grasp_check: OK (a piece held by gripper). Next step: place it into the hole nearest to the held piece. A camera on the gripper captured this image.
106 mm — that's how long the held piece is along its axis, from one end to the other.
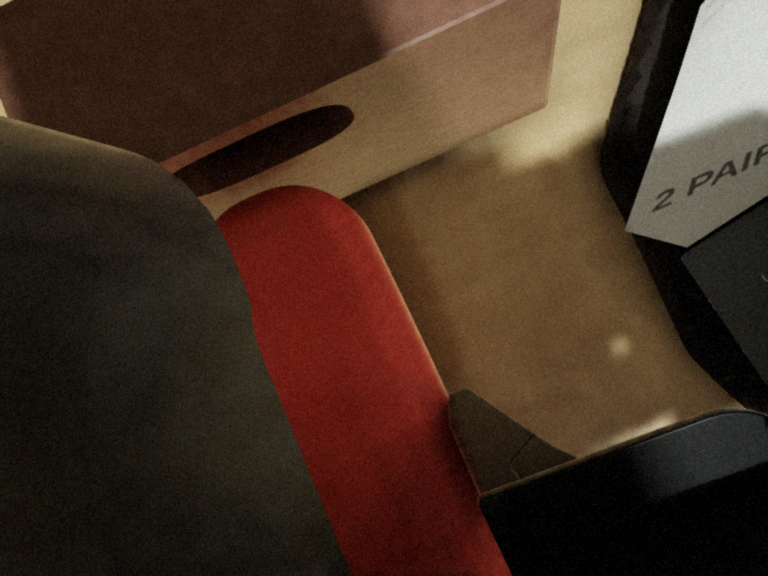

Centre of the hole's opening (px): (256, 154)
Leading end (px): (261, 197)
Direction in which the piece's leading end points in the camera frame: [-0.36, -0.92, 0.15]
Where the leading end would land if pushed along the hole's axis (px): (255, 182)
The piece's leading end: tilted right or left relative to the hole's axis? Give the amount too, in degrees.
Right, 2°
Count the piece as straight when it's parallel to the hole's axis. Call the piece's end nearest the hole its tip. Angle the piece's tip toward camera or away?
toward
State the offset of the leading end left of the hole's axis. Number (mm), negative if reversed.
2.1
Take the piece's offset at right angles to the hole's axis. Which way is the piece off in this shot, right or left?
It's off to the left.
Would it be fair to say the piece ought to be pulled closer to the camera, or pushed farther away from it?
pulled
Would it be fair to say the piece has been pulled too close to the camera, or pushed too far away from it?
pushed
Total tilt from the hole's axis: 3°
